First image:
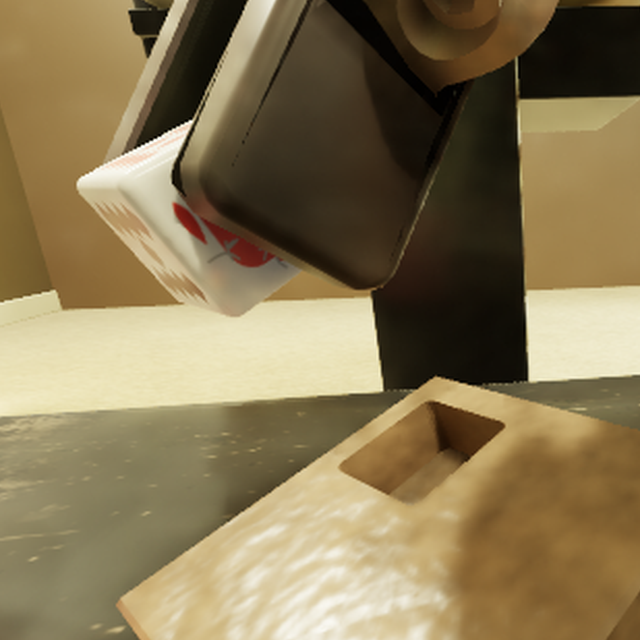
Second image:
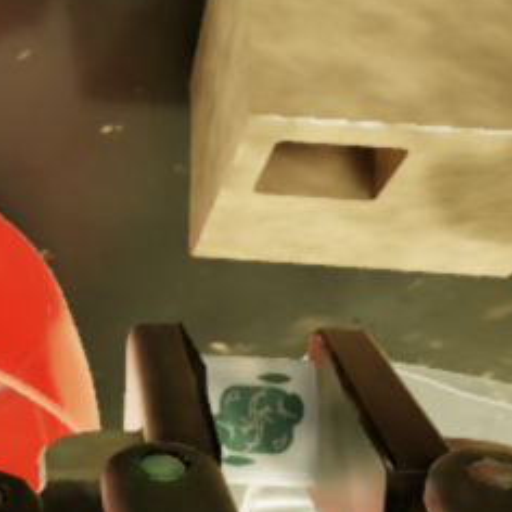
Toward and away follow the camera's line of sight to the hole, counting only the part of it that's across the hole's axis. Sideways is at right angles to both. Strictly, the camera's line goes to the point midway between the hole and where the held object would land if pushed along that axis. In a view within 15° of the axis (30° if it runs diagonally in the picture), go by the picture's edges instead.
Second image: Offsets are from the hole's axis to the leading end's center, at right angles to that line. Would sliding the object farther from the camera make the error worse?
Yes
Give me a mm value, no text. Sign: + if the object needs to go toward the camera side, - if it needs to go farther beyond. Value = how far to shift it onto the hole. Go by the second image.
2
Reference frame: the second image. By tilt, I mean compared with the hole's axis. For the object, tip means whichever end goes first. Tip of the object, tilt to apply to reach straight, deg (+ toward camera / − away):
-11°
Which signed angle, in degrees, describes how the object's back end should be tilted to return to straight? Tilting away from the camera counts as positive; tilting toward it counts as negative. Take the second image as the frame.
-11°
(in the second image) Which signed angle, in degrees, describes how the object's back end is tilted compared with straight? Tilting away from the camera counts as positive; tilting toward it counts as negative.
+11°
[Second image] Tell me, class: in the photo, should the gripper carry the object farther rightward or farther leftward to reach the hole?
It should carry it farther rightward.
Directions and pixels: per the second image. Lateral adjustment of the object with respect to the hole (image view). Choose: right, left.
Right
